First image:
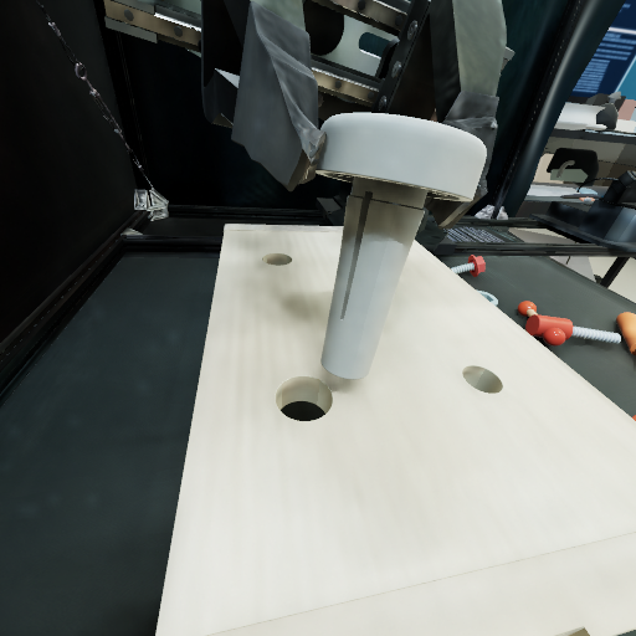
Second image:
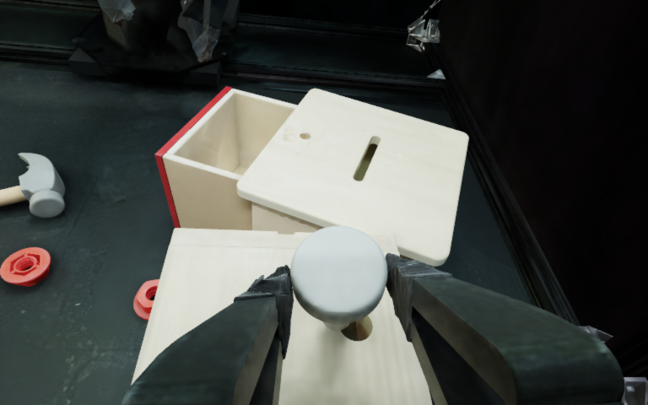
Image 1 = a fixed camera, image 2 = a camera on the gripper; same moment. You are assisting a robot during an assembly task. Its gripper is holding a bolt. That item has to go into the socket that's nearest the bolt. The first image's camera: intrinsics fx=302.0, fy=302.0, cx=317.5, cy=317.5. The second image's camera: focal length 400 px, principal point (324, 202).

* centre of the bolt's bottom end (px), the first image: (344, 365)
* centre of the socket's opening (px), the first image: (304, 396)
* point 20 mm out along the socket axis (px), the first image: (309, 342)
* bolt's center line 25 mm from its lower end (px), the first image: (366, 279)
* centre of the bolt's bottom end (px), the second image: (336, 316)
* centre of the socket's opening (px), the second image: (355, 324)
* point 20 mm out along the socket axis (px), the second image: (363, 303)
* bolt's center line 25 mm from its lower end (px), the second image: (337, 297)
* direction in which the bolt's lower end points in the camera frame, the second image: [0.01, 0.54, 0.84]
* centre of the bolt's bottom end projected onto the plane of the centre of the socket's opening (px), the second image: (333, 326)
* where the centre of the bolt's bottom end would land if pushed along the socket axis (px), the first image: (340, 391)
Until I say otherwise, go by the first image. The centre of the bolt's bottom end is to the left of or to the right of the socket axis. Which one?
right
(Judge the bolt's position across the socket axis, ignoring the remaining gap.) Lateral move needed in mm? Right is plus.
-10 mm
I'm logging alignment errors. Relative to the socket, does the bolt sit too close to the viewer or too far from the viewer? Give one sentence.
It sits too far from the viewer.
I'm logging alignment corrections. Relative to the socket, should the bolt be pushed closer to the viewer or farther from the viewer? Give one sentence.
It should be pushed closer to the viewer.
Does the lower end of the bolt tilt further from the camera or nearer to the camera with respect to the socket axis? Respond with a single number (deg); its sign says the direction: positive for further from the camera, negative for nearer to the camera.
-12
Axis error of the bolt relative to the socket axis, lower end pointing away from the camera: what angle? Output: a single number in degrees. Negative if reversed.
-12
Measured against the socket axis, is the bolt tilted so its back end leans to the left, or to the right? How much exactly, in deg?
right, 4°
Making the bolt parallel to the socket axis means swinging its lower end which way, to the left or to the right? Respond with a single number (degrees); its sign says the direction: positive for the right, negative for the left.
4
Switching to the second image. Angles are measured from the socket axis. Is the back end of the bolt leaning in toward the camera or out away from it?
toward
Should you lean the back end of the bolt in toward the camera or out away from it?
away
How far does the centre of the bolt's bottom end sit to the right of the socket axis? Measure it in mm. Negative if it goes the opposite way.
-10
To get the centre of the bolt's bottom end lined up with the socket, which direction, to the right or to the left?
right
